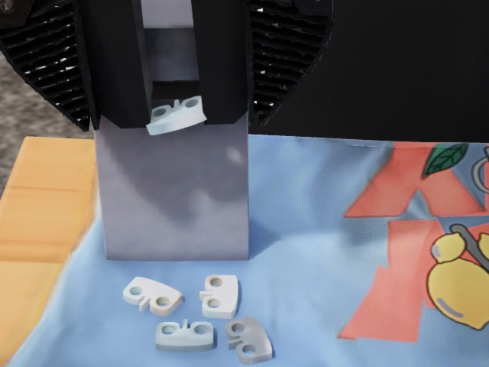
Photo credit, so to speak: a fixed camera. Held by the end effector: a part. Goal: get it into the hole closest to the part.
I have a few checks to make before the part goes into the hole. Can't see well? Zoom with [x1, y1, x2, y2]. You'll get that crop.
[100, 20, 270, 190]
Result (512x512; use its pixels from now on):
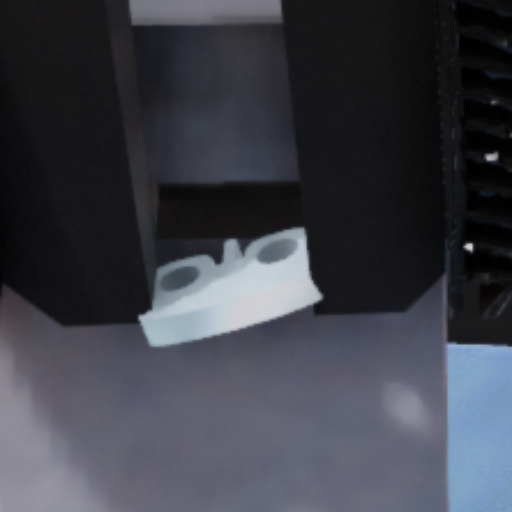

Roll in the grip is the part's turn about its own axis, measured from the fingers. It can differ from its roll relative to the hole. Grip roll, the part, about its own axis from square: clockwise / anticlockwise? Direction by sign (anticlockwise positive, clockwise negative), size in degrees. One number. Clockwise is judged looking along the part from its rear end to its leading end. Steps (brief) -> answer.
Across its leading end, its midline runs from (171, 270) to (302, 234)
Square in the fingers, that would run from (167, 255) to (305, 250)
So it's rolled about 15° anticlockwise
Answer: 15

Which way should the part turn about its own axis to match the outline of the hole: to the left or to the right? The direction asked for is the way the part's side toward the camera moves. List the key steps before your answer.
Across its leading end, its midline runs from (171, 270) to (302, 234)
Matched to the hole, that would run from (166, 253) to (305, 252)
So it's rolled about 17° to the left
Answer: Right
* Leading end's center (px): (236, 252)
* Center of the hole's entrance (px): (259, 210)
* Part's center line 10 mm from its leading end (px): (231, 304)
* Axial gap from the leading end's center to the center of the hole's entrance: 8.0 mm
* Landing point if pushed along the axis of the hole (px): (239, 209)
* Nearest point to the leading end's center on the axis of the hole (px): (257, 253)
